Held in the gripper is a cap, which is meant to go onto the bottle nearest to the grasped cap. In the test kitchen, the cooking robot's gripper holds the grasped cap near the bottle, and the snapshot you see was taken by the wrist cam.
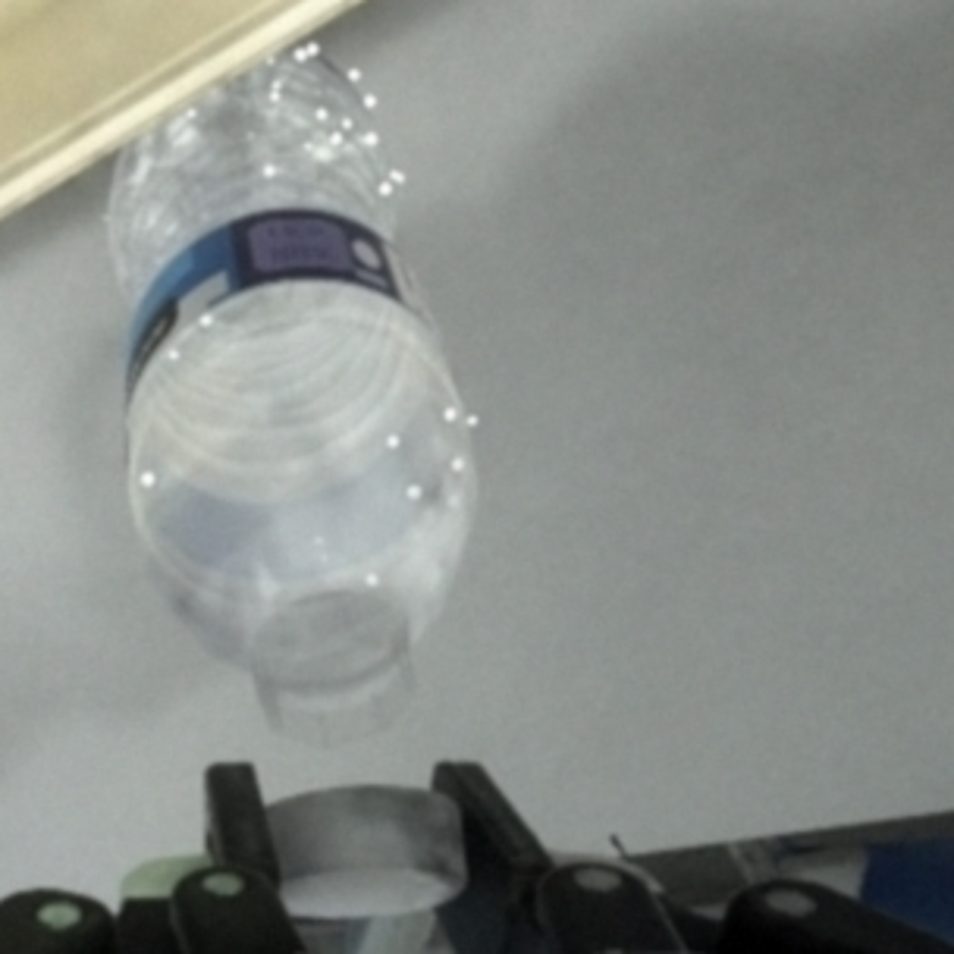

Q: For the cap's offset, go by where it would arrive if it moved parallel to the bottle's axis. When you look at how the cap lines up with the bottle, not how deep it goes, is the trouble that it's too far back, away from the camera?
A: Yes
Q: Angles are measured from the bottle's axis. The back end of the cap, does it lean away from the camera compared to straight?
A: Yes
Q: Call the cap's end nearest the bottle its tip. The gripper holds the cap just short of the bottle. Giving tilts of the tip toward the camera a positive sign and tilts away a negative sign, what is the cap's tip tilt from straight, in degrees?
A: +22.6°
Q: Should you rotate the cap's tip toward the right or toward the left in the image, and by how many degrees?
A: Toward the left, 5.5°
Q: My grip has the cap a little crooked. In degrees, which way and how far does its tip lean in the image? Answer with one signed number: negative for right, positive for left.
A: -5.5°
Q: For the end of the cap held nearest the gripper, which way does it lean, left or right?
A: left
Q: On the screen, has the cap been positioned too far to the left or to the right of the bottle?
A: It has been positioned too far to the left.
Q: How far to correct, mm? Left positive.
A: -1.1 mm
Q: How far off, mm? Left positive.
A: 1.1 mm
